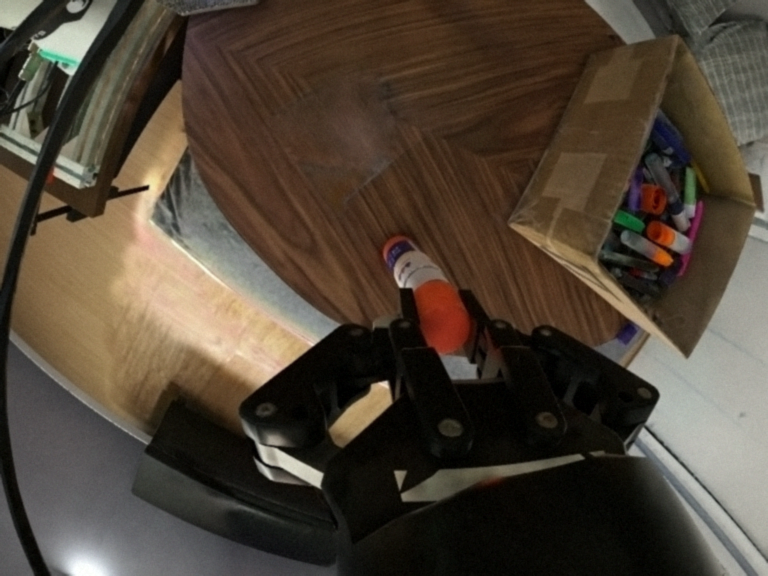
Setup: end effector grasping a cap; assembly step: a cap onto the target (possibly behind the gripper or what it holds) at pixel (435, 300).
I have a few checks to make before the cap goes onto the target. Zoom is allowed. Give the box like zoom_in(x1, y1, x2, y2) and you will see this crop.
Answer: zoom_in(390, 240, 500, 350)
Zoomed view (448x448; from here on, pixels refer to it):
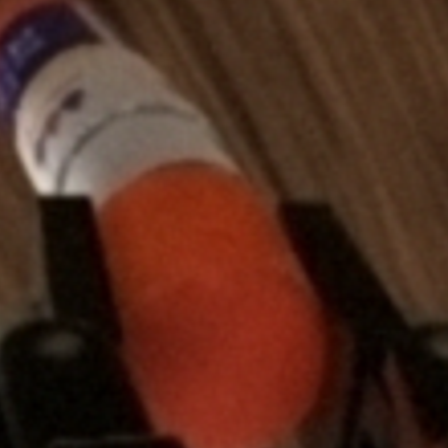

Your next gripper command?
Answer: Tilt the cap's tail end 6° right and 3° toward the top of the picture, pivoting on its leading end. Shift the cap 2 mm right and 1 mm toward the top of the picture. Then push it straight on.

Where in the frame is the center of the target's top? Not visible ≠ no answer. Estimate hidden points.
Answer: (183, 246)

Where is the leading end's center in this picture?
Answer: (179, 263)

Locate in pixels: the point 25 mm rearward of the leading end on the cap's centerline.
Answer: (217, 369)

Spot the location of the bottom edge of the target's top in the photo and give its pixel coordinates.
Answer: (178, 329)

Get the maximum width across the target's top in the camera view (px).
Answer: 184 px

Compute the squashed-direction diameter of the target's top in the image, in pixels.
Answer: 160 px

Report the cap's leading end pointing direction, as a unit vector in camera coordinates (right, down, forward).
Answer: [-0.04, -0.42, 0.91]

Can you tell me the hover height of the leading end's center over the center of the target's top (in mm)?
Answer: 4 mm

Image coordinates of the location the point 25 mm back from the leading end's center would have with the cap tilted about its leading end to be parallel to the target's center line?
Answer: (242, 355)

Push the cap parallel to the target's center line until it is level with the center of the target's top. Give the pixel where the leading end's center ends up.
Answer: (171, 251)
